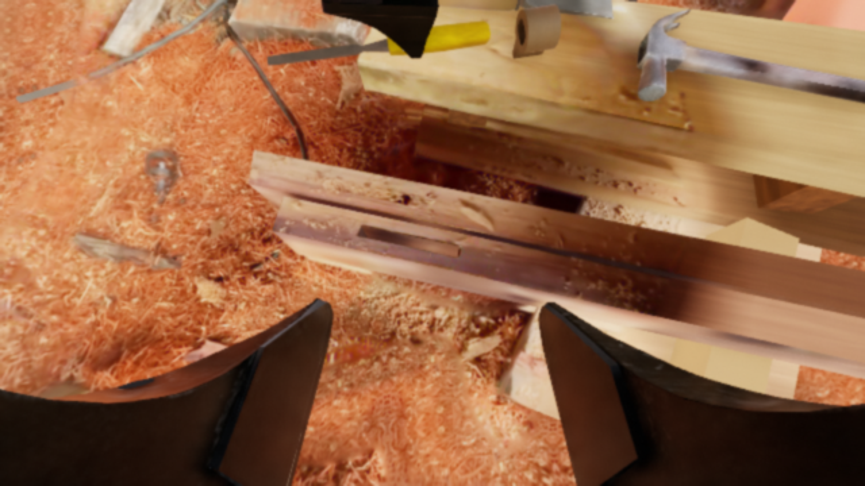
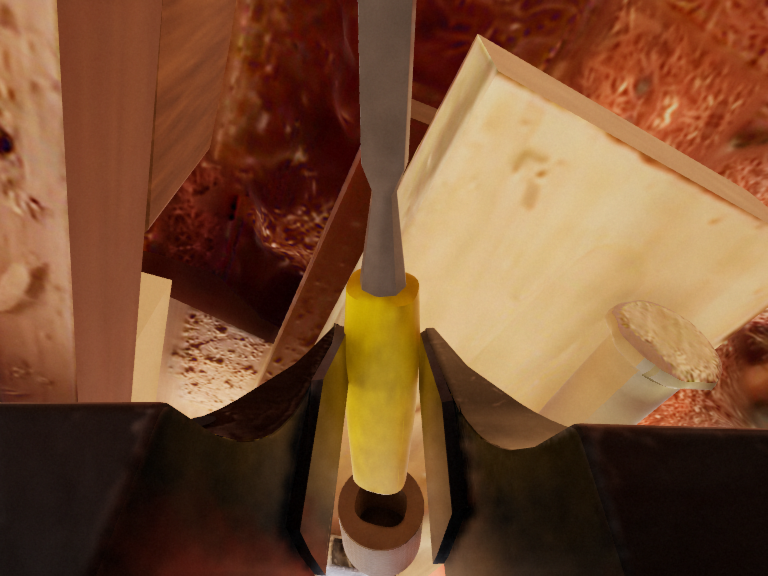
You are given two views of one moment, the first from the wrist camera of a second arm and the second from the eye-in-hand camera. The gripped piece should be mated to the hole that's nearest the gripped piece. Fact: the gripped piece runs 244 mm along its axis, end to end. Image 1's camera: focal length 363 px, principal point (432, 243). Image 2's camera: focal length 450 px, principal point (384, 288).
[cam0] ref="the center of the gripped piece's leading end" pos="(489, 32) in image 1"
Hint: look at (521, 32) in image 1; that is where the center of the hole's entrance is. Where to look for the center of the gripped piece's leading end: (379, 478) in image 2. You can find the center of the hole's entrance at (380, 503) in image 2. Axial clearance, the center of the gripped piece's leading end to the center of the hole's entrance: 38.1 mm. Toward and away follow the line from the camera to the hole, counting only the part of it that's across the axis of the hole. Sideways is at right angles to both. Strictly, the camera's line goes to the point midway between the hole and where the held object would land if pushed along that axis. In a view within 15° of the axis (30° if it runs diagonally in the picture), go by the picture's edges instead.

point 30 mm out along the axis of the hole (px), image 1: (495, 35)
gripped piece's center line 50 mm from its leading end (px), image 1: (444, 38)
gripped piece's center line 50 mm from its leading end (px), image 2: (380, 413)
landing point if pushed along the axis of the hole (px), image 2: (380, 516)
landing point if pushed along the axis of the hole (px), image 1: (522, 27)

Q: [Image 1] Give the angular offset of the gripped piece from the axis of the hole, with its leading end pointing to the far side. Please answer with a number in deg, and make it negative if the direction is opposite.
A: -1

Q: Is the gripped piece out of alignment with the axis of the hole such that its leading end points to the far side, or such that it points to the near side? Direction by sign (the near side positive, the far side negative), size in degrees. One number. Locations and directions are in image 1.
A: 1

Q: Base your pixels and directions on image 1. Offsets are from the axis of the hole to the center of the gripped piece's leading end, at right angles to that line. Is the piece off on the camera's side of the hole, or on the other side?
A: the camera's side
